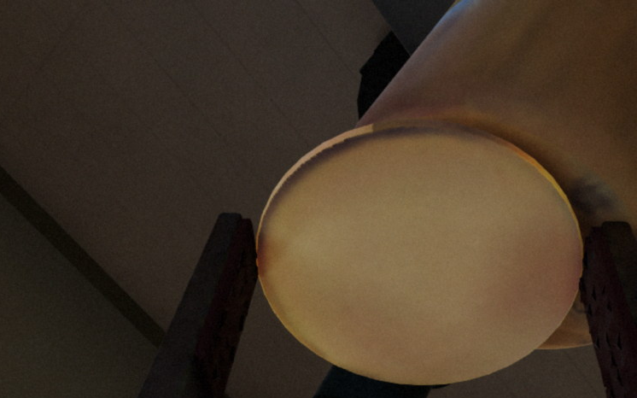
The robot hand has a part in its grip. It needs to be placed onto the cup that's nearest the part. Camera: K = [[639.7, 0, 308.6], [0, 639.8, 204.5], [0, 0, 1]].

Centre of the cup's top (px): (474, 251)
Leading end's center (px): (412, 264)
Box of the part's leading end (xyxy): [258, 118, 579, 377]
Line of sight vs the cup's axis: 50°
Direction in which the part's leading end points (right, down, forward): [0.15, -0.52, 0.84]
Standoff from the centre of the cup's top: 18 mm
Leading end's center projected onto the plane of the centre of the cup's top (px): (442, 213)

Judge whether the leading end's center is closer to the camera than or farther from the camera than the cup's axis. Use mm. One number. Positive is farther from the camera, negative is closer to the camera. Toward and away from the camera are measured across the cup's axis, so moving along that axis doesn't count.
-7

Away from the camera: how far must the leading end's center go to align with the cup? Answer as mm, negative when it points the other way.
7

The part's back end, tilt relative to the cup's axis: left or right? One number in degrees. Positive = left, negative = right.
-18

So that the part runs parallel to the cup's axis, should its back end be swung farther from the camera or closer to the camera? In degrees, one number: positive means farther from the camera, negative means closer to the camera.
20
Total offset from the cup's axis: 13 mm
